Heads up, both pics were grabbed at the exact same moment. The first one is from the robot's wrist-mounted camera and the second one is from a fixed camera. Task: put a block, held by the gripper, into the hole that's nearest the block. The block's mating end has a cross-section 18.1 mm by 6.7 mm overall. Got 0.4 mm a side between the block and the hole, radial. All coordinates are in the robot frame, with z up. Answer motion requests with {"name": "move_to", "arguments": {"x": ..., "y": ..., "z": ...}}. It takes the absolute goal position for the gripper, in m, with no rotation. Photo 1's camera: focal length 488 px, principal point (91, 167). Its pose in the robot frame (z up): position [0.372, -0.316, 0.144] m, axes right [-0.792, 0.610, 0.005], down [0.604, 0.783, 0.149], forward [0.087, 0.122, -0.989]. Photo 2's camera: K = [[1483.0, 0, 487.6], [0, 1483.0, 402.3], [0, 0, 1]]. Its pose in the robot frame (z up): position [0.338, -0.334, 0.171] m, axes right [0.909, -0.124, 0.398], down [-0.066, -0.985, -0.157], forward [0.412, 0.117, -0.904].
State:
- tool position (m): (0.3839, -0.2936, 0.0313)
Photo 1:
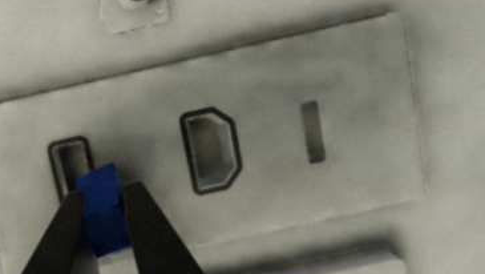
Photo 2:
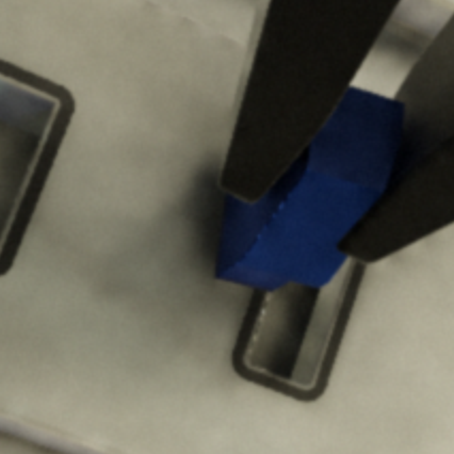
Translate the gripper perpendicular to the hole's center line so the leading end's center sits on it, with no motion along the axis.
{"name": "move_to", "arguments": {"x": 0.3896, "y": -0.3030, "z": 0.0313}}
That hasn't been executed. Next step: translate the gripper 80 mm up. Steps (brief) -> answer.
Now at (0.3839, -0.2936, 0.0313)
Move by (0.0000, 0.0000, 0.0800)
x: 0.3839 + 0.0000 = 0.3839
y: -0.2936 + 0.0000 = -0.2936
z: 0.0313 + 0.0800 = 0.1113
Final answer: {"name": "move_to", "arguments": {"x": 0.3839, "y": -0.2936, "z": 0.1113}}
